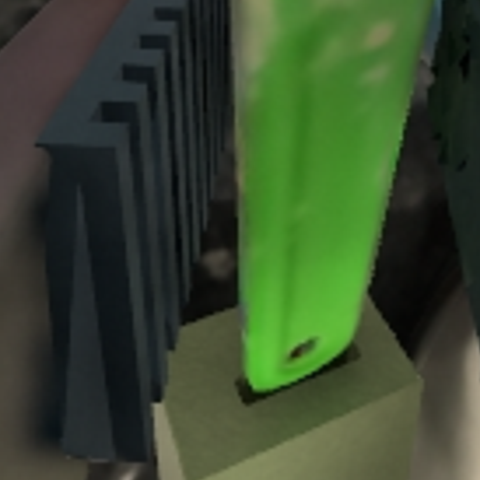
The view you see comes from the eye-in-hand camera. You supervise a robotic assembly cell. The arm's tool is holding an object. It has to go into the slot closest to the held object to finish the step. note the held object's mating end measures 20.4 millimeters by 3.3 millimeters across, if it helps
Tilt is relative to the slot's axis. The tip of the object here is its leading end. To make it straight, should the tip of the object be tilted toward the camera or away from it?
The tip should be tilted 14.2° toward the camera.
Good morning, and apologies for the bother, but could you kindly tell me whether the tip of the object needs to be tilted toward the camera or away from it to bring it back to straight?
Toward
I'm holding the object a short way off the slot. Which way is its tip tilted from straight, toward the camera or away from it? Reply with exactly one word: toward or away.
away
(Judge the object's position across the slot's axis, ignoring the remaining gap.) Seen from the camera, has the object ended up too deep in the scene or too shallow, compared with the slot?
Too shallow
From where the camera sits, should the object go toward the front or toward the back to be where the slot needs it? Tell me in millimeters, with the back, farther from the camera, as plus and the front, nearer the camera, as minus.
+2.0 mm
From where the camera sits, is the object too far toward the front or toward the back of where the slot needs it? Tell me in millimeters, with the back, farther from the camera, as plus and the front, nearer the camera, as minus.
-2.0 mm
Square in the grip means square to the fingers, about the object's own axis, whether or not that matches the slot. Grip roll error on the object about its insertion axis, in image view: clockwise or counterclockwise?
counterclockwise
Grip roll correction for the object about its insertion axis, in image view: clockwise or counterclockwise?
clockwise
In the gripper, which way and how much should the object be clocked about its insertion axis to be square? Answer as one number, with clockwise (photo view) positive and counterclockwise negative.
28.7°
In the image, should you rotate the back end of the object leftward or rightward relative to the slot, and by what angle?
Leftward, 1.7°
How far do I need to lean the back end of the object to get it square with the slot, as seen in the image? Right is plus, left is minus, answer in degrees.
-1.7°
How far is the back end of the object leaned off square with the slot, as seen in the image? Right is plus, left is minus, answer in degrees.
1.7°
